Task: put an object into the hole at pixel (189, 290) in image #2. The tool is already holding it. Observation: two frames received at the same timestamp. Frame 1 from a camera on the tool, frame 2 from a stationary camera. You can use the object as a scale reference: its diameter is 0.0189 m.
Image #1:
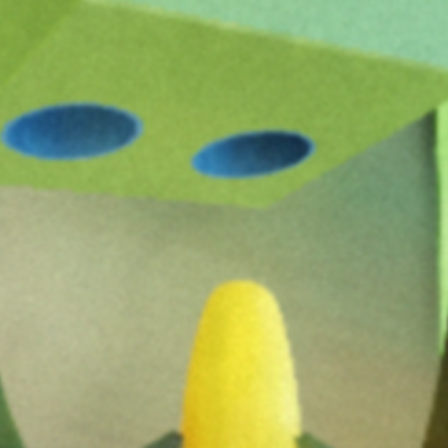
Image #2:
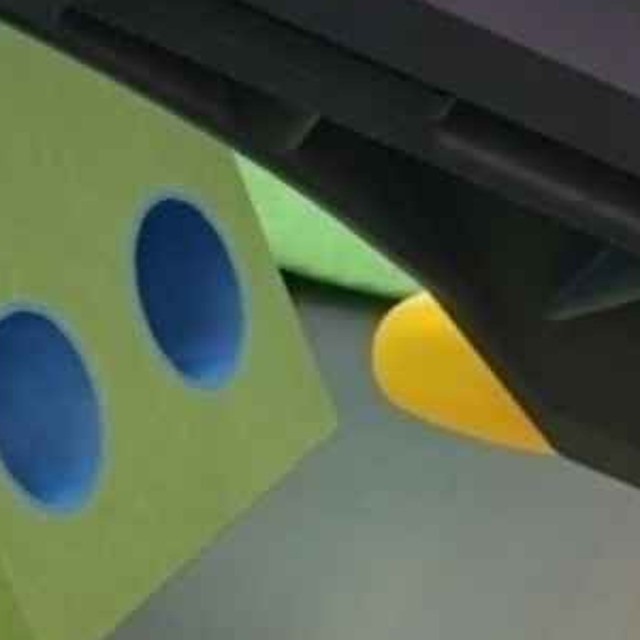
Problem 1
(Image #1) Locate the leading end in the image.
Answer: (241, 280)
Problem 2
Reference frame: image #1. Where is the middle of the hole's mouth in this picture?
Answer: (253, 155)
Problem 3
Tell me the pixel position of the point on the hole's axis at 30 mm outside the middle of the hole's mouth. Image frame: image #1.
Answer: (283, 345)
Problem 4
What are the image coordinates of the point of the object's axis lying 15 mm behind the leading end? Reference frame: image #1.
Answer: (240, 378)
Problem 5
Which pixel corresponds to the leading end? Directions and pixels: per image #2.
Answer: (379, 351)
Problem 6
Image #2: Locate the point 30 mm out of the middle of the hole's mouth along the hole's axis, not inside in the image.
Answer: (432, 227)
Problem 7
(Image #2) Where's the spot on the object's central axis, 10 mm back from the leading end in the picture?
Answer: (467, 357)
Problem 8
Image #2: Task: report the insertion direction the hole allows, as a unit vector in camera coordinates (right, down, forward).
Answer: [-0.87, 0.18, 0.46]
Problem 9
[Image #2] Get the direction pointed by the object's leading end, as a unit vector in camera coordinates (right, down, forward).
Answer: [-0.93, -0.08, 0.35]
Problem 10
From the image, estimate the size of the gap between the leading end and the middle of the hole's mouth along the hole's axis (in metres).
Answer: 0.0173
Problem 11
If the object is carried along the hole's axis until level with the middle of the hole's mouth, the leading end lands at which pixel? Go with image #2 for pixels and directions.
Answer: (241, 385)
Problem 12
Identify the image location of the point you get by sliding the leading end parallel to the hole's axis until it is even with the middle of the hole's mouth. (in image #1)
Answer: (227, 181)
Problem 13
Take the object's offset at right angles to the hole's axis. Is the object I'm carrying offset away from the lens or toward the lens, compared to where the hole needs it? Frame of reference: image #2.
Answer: It's offset away from the lens.
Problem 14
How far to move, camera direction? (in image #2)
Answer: 5.4 mm toward the camera.
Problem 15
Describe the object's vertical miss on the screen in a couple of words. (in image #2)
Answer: Too far down
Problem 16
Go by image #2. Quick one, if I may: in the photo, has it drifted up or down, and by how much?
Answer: Down, 11.0 mm
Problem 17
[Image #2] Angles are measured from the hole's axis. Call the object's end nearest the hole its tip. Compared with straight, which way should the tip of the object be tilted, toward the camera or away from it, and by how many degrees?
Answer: Away from the camera, 4.6°
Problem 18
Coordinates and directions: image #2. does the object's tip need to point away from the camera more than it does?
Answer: yes
